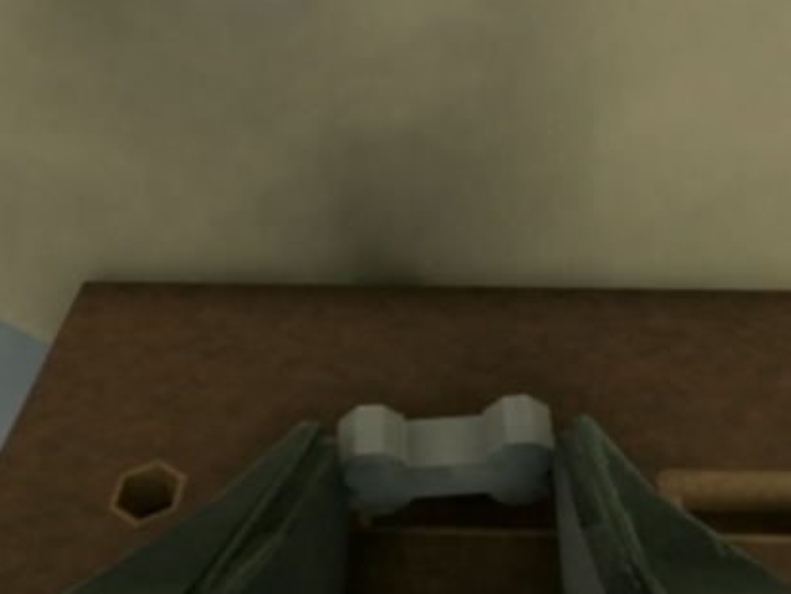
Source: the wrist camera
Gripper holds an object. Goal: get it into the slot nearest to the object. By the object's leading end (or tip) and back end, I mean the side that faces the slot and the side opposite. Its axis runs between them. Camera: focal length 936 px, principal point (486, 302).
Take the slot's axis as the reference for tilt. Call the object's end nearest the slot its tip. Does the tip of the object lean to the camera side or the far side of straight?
It leans to the far side, by 4°.
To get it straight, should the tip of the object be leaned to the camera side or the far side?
Lean it 4° to the camera side.
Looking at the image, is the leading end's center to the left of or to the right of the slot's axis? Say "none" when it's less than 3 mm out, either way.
none
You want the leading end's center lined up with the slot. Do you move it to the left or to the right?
right
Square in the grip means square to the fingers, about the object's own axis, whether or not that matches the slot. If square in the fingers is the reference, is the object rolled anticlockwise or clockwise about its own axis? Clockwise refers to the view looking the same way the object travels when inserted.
anticlockwise
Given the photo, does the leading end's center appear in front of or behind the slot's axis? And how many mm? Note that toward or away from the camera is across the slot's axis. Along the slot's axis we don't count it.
in front, 0.5 mm
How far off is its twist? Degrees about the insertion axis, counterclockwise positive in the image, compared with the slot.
+6
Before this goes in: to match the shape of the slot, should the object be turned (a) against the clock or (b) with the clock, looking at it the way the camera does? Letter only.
b
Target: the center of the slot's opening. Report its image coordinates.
(461, 499)
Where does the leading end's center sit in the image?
(449, 484)
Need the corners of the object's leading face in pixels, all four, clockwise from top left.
(359, 464), (536, 451), (543, 505), (358, 519)
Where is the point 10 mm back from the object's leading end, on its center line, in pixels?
(446, 451)
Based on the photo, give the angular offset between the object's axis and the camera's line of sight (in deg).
30°
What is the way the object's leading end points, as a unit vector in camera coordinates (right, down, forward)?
[0.02, 0.66, 0.75]
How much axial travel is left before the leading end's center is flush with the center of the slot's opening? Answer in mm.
5.2 mm
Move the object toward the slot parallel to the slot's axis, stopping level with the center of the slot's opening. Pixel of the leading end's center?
(450, 502)
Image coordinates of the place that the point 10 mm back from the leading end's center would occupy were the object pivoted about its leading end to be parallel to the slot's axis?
(446, 447)
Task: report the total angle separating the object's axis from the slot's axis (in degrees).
4°
